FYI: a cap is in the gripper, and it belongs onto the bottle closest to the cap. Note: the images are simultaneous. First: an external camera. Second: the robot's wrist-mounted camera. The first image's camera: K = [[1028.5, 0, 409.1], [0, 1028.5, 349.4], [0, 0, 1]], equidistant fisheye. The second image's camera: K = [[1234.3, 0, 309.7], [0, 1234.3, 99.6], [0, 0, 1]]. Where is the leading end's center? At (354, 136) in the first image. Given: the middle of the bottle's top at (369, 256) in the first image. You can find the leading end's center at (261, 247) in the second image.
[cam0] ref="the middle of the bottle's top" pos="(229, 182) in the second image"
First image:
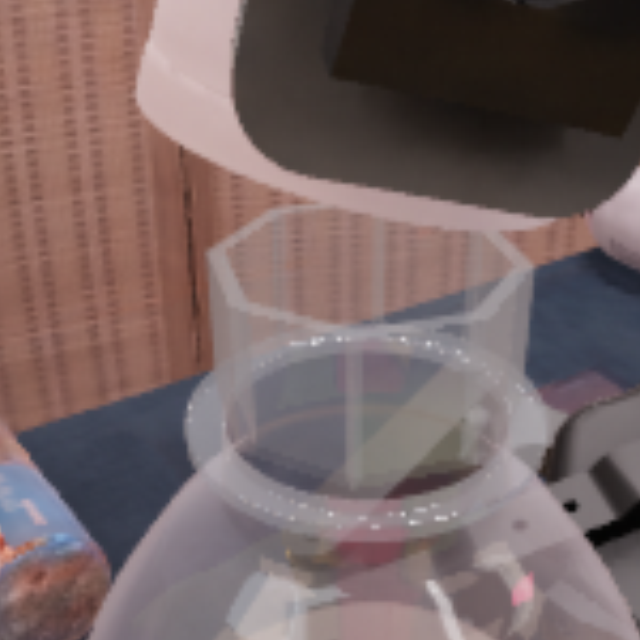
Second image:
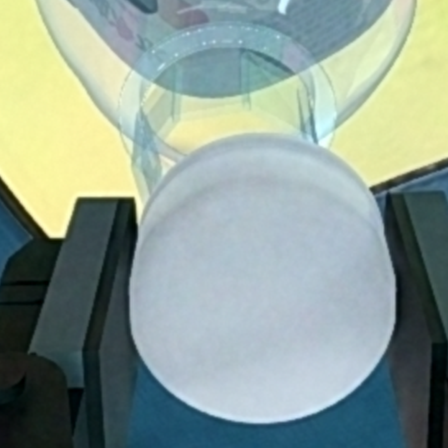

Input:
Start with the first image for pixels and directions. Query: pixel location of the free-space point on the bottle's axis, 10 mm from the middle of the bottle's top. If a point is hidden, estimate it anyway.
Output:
(371, 138)

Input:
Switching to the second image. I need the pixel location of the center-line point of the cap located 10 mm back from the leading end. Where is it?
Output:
(262, 283)

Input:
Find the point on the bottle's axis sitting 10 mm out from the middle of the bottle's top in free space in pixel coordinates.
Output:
(228, 229)

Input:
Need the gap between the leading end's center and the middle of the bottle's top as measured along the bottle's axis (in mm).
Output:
11.6

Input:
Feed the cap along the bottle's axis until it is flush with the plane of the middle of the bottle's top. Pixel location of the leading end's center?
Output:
(259, 192)

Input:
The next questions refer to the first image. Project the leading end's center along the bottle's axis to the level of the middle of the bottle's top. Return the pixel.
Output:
(352, 280)

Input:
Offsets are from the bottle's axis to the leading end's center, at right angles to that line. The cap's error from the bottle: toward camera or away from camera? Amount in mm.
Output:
Toward camera, 4.3 mm.

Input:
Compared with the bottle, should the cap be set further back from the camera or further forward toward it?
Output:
Further back

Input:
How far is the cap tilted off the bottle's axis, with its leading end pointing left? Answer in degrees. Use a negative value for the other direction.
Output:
14

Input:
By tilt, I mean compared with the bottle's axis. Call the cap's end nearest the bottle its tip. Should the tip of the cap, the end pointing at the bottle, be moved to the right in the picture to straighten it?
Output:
Yes

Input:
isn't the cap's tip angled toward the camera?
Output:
yes

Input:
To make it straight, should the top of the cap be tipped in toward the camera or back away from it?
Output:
It should be tipped 2 degrees in toward the camera.

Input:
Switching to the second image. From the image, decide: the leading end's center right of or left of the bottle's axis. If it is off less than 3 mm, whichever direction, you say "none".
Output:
right

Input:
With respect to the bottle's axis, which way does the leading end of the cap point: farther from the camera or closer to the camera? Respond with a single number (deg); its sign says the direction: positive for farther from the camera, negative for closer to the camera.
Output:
14

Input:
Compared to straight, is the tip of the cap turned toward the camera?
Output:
No

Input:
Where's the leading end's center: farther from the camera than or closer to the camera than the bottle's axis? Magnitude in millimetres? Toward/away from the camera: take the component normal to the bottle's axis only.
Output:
1.8 mm farther
